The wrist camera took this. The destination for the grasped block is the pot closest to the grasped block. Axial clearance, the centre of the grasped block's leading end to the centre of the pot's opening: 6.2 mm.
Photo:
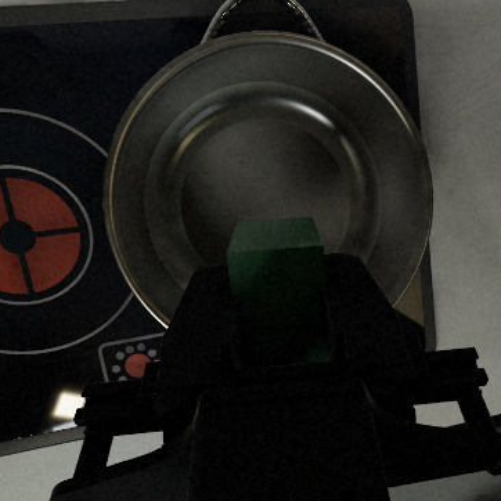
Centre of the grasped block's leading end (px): (279, 268)
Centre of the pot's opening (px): (280, 209)
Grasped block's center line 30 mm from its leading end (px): (280, 299)
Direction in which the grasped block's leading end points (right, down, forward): [-0.09, -0.34, 0.94]
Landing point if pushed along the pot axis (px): (277, 265)
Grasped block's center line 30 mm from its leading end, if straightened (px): (291, 283)

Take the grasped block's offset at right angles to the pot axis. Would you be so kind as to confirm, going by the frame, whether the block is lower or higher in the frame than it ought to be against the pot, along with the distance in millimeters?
Lower, 20.9 mm

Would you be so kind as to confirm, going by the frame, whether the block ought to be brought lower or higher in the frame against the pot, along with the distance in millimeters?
Higher, 20.9 mm

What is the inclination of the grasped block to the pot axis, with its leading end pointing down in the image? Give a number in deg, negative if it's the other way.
-9

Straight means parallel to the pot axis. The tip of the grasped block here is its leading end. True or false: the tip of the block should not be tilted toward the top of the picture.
True

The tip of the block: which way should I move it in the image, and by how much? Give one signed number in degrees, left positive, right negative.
6°

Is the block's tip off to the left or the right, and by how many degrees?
The right, 6°

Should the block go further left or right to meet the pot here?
right

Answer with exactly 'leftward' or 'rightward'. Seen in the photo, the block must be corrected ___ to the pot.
rightward
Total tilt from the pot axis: 12 deg
